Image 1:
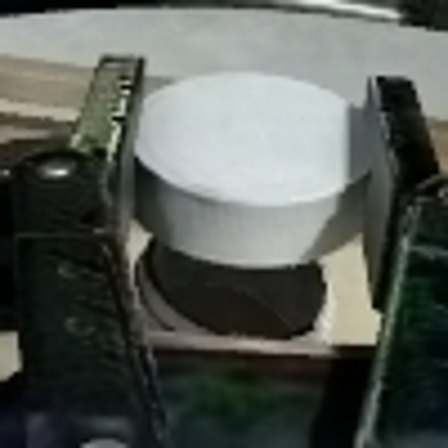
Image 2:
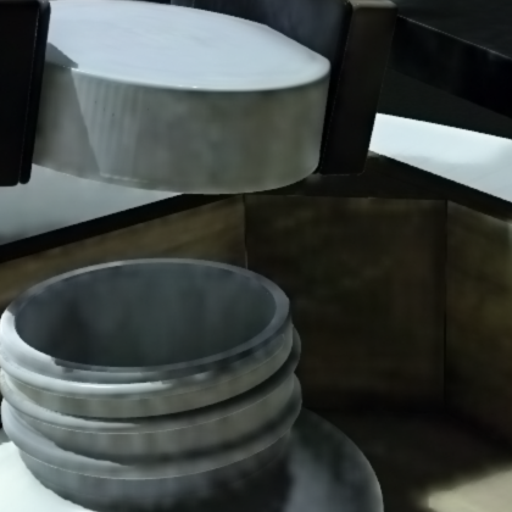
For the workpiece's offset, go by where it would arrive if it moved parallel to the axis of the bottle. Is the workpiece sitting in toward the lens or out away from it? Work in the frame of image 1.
in
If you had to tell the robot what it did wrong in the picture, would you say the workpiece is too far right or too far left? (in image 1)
I'd say it's too far left.
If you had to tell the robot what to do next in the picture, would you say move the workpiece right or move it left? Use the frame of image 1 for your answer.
I'd say move it right.
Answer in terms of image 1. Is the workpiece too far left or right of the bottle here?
left
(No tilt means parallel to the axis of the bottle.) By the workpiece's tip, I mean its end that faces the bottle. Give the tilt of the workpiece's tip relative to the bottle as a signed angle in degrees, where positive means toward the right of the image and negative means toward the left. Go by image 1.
+10°
